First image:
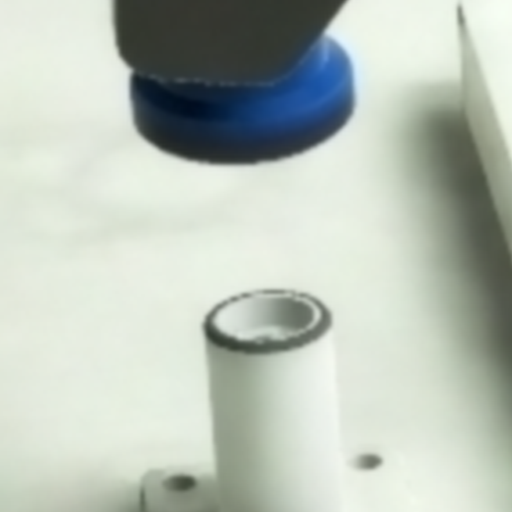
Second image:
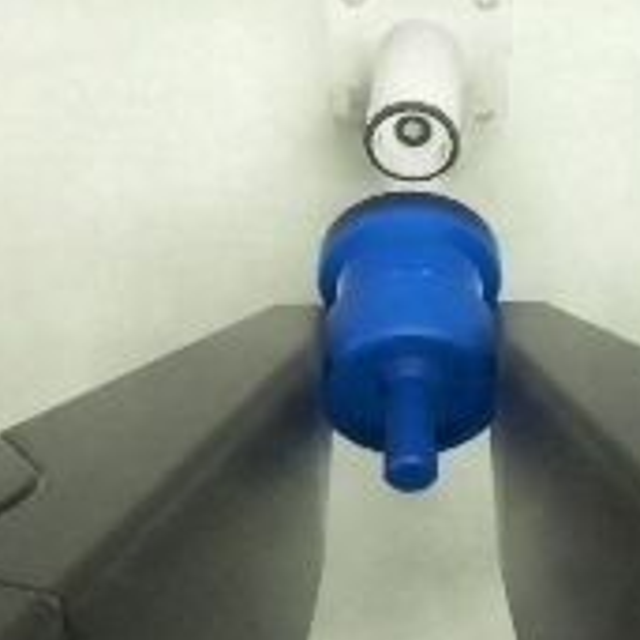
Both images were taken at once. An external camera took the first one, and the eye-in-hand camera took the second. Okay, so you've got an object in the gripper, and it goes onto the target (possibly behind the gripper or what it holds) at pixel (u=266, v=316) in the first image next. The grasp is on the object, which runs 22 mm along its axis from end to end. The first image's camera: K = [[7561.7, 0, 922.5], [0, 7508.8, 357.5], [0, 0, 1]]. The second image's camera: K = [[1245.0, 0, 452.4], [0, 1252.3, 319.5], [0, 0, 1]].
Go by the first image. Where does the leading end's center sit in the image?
(244, 114)

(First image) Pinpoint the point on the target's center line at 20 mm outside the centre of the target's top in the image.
(245, 39)

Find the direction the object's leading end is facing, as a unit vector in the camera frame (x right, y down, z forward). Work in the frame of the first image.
[0.03, 0.86, 0.51]

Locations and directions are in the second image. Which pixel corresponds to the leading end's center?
(409, 259)

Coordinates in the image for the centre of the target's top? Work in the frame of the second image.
(411, 145)

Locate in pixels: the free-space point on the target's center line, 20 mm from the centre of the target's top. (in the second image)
(398, 296)

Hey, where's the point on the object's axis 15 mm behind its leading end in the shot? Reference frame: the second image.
(410, 398)

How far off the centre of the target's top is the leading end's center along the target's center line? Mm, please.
15 mm

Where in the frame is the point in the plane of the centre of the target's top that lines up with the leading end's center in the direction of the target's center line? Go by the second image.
(418, 150)

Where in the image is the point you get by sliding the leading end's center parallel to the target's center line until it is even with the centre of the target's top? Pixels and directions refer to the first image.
(260, 321)

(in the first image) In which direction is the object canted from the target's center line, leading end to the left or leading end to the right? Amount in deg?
1° right

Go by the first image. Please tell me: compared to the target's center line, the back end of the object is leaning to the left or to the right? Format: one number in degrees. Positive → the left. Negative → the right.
1

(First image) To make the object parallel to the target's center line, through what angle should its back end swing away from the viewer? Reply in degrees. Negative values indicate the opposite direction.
3

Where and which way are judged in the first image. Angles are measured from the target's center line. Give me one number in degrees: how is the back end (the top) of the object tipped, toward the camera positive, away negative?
+3°

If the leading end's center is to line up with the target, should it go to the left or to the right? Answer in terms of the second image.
Left

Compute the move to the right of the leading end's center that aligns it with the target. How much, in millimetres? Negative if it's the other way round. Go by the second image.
-1
